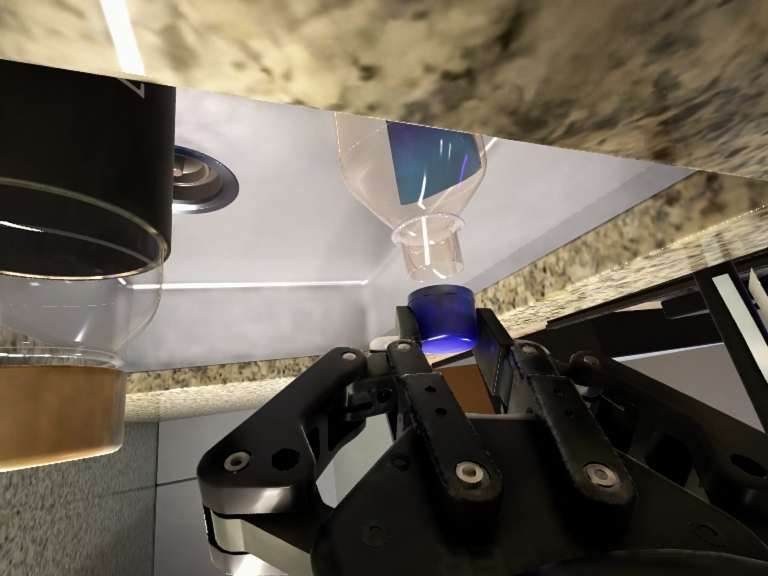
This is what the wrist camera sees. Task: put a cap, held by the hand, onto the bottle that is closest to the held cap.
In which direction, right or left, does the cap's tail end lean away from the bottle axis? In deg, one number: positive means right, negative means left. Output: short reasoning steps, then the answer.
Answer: Leading end at (440, 297)
20 mm back along its center line: (443, 339)
If it were straight, that would be at (448, 340)
The difference has a component of 4.9 px left
At about 2.29 px/mm, that's 4.9 / 2.29 = 2.1 mm
Its tail end leans asin(2.1 / 20) = 6° that way, so its leading end points right
Final answer: -6
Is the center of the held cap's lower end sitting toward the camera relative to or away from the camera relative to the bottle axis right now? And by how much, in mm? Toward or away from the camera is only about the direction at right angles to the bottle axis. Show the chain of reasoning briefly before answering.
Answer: Leading end at (440, 297), bottle at (435, 272)
Gap along the axis ≈ 8.2 mm
Pushed straight on, it lands at (436, 280)
Its miss has a component of 8.6 px away from the camera
Scale that way ≈ 0.67 px/mm
Offset = 8.6 / 0.67 = 12.8 mm
Final answer: away, 12.8 mm
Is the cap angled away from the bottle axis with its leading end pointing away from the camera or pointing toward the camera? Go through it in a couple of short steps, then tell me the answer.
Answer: If it were straight, the cap would be seen about 76° from end-on
It's seen about 69° from end-on
Its tail end leans 76 - 69 = 7° toward the camera, so its leading end points away from the camera
Final answer: away
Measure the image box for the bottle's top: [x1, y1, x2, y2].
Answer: [406, 260, 463, 282]
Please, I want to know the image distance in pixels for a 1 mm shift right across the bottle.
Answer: 2.3
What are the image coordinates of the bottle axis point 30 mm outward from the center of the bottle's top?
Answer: (448, 340)
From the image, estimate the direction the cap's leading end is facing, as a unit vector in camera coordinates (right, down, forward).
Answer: [-0.01, -0.92, 0.40]
